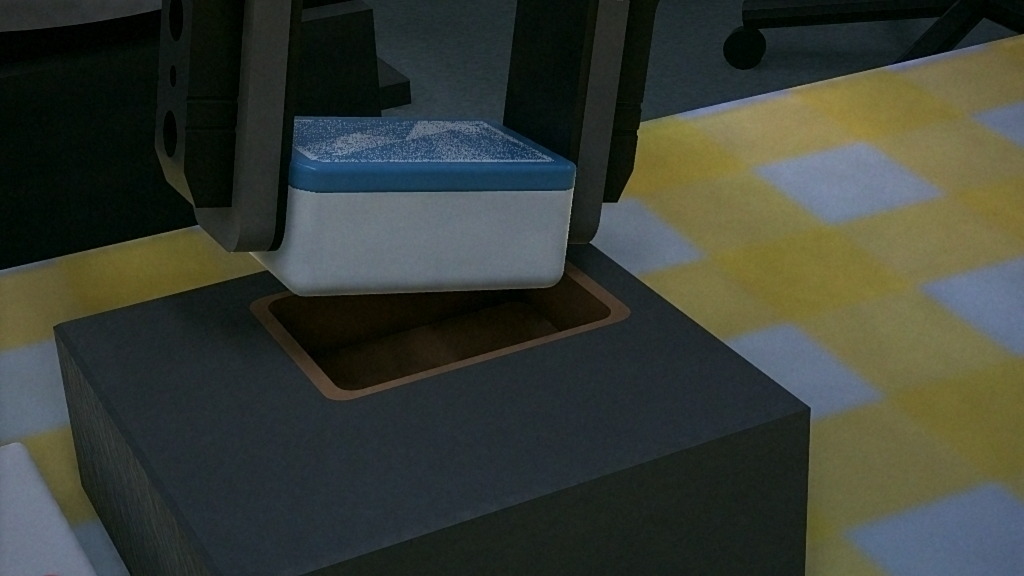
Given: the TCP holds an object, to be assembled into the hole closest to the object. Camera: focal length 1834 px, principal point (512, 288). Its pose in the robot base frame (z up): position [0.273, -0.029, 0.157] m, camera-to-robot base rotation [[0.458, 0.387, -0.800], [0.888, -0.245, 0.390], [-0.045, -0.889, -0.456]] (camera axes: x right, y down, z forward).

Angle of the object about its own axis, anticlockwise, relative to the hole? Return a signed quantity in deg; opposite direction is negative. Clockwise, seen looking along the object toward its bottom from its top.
-1.7
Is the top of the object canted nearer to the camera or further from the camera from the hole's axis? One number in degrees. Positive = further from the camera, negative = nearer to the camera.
9.8
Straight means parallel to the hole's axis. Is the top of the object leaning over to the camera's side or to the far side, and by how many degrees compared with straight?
To the far side, 9.8 degrees.
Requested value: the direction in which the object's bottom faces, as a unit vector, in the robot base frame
[0.09, -0.22, -0.97]
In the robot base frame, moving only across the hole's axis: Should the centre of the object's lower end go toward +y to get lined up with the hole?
Yes
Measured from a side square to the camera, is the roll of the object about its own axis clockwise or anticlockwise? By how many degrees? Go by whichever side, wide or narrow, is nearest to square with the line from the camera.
23.9° anticlockwise
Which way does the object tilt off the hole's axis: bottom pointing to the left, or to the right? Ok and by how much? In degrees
9.6° left
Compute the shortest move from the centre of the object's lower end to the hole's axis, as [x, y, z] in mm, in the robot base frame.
[5.5, 4.3, 0.0]
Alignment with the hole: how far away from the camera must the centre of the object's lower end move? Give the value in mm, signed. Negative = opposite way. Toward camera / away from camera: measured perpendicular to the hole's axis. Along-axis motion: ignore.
-3.5
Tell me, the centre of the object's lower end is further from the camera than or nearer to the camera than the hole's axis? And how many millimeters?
3.5 mm further
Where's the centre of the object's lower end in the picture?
(392, 264)
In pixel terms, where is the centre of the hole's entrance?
(437, 308)
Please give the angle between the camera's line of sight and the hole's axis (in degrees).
62.4
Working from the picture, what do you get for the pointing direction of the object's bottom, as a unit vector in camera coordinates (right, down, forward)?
[-0.11, 0.95, 0.29]
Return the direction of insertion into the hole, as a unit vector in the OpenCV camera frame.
[0.04, 0.89, 0.46]
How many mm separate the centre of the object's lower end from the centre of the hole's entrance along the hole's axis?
6.1 mm
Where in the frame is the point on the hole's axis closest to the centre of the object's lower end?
(435, 272)
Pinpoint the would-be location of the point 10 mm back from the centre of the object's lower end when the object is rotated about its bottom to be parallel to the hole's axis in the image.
(387, 203)
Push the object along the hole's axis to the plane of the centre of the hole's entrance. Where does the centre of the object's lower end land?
(395, 301)
